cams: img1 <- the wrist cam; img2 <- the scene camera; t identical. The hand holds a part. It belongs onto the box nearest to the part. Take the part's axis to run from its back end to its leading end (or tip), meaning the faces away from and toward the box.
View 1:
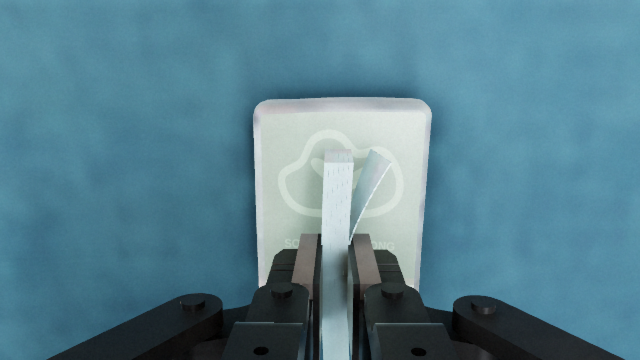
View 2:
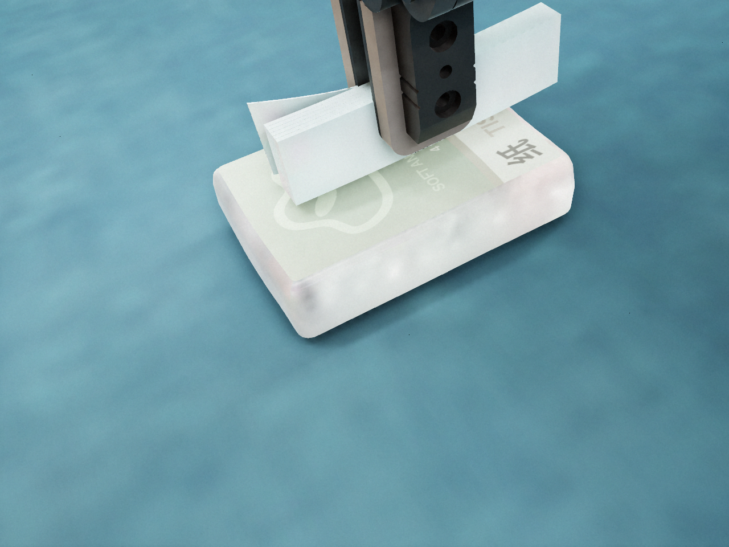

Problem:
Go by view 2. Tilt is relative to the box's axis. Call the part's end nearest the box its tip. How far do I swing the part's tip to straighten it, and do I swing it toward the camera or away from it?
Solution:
2°, toward the camera
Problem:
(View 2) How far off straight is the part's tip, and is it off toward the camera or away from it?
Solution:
2°, away from the camera
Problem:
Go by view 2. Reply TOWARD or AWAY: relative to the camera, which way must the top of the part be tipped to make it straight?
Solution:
AWAY
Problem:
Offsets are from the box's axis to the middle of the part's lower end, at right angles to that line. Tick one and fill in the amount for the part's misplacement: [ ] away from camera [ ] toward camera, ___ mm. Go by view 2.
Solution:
Away from camera, 5 mm
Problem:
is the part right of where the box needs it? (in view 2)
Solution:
yes
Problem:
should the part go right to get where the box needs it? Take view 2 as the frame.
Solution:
no
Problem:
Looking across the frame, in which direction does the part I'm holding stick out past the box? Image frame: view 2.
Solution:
To the right.
